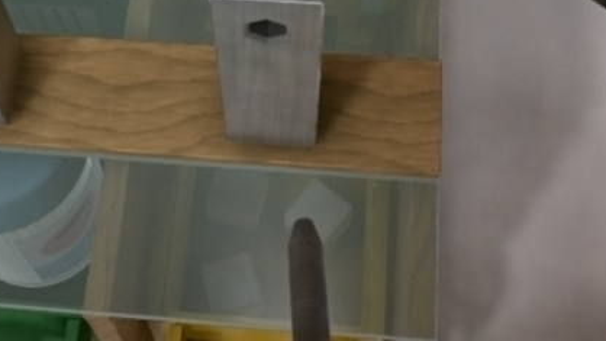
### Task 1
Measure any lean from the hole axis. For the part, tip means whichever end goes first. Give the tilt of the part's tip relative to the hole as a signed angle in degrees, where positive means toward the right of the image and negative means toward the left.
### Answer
-6°
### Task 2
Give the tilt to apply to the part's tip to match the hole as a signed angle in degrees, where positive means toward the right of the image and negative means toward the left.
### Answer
+6°
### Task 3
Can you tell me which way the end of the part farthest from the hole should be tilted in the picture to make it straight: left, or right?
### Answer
Left
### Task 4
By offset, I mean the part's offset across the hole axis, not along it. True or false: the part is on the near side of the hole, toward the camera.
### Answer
False
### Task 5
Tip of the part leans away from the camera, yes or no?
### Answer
Yes
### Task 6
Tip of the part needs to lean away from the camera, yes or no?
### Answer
No
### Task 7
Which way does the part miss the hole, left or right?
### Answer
right
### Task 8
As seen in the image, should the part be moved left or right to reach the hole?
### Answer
Left
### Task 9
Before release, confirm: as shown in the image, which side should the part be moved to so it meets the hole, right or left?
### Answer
Left
